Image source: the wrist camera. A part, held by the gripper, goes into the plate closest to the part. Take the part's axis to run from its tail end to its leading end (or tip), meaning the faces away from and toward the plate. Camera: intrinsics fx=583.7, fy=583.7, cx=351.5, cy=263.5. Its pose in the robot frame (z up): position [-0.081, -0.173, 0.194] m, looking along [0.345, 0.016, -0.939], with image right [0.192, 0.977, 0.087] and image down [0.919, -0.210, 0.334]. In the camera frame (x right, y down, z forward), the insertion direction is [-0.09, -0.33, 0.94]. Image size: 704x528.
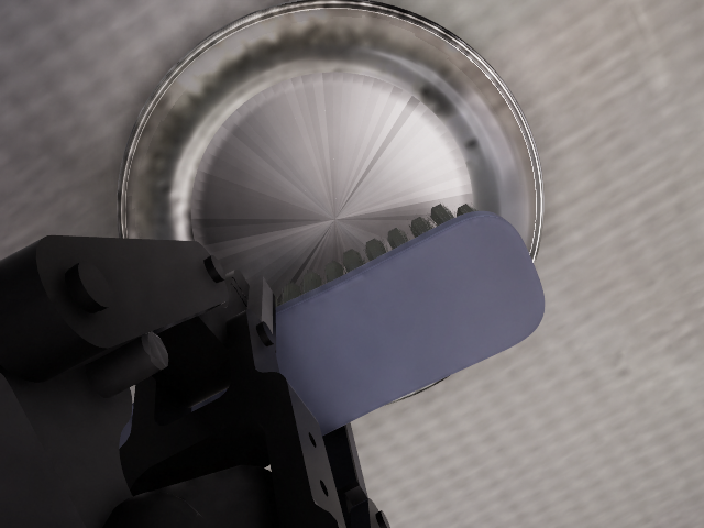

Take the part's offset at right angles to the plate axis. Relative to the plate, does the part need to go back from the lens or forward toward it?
Forward toward the lens, 19.2 mm.
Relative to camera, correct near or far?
Near
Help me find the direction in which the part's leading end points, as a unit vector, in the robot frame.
[0.00, 0.00, -1.00]
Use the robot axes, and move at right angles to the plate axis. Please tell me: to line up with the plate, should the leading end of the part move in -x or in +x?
-x
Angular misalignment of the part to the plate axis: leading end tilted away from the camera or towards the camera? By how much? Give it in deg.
0.0°
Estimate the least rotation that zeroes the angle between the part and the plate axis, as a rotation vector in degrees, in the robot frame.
[0, 0, 0]
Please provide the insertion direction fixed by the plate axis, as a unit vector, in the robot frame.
[0.00, 0.00, -1.00]
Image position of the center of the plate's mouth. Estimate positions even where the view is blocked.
(336, 230)
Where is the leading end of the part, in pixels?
(352, 301)
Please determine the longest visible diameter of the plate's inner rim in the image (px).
410 px
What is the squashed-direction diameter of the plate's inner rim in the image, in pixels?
394 px
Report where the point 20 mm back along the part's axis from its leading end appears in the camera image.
(358, 330)
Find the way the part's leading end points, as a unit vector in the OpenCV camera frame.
[-0.09, -0.33, 0.94]
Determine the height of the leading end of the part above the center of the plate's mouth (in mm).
14.2 mm
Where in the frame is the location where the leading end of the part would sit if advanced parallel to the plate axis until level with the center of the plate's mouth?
(348, 284)
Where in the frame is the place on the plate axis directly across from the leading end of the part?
(339, 243)
